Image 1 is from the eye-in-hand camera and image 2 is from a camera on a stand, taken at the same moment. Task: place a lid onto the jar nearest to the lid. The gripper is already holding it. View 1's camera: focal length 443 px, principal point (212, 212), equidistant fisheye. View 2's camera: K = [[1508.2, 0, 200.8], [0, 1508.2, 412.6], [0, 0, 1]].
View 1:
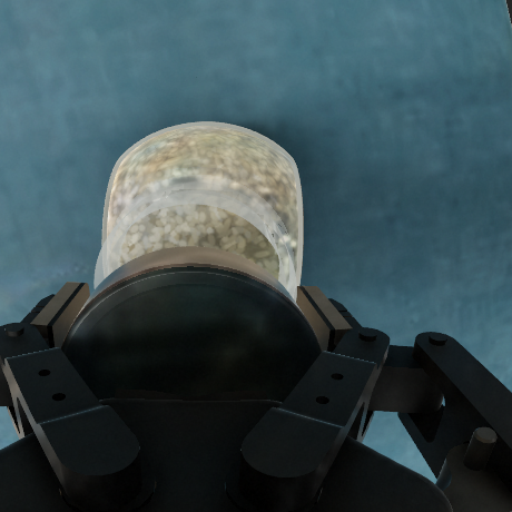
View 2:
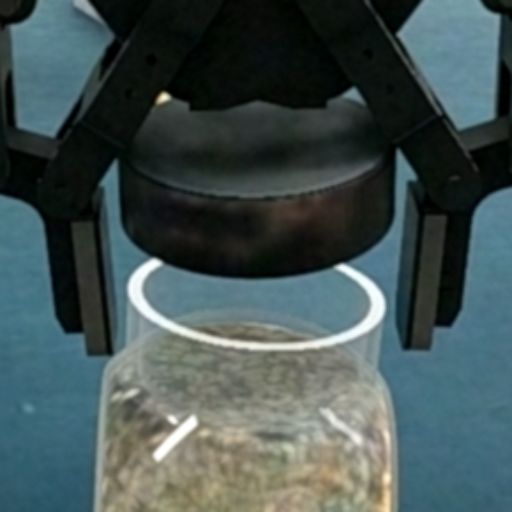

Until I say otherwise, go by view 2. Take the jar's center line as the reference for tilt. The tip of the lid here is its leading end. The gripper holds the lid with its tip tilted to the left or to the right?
The tip is tilted to the right.

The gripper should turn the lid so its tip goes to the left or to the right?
So the tip goes to the left.

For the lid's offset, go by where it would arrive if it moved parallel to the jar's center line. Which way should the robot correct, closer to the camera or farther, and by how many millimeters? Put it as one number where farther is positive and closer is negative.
-13.7 mm

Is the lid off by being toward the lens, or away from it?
Away from the lens, 13.7 mm.

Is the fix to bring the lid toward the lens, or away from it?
Toward the lens, 13.7 mm.

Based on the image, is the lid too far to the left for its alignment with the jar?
Yes

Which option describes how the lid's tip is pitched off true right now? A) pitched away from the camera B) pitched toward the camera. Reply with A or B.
A

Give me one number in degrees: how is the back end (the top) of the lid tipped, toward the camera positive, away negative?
+7°
